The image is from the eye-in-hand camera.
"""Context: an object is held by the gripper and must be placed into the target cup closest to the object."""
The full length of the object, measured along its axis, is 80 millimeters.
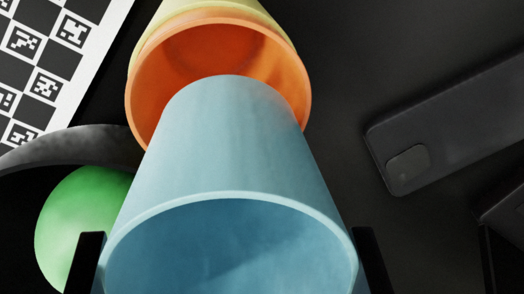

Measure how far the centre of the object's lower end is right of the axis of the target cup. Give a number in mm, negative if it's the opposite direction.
2.3
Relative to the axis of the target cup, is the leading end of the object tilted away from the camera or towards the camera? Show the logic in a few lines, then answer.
Leading end at [228, 132]
50 mm back along its center line: [229, 216]
If it were straight, that would be at [238, 211]
The difference has a component of 4.6 px away from the camera
At about 2.15 px/mm, that's 4.6 / 2.15 = 2.1 mm
Its tail end leans asin(2.1 / 50) = 2° that way, so its leading end points towards the camera
Answer: Towards
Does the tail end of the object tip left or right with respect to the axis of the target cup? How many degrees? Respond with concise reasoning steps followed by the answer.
Leading end at [228, 132]
50 mm back along its center line: [229, 216]
If it were straight, that would be at [238, 211]
The difference has a component of 9.1 px left
At about 2.9 px/mm, that's 9.1 / 2.9 = 3.1 mm
Its tail end leans asin(3.1 / 50) = 4° that way, so its leading end points right
Answer: 4 degrees left
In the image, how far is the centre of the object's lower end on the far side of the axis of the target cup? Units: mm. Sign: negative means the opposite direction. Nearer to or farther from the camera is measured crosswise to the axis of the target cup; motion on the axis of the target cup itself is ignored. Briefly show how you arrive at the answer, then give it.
Leading end at [228, 132], target cup at [220, 108]
Gap along the axis ≈ 4.6 mm
Pushed straight in, it lands at [228, 127]
Its miss has a component of 19.8 px away from the camera
Scale that way ≈ 2.02 px/mm
Offset = 19.8 / 2.02 = 9.8 mm
Answer: 9.8
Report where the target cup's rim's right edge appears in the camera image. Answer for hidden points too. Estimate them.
[306, 99]
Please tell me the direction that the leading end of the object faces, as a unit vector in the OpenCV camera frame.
[-0.07, -0.63, 0.78]
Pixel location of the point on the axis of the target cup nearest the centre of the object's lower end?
[221, 113]
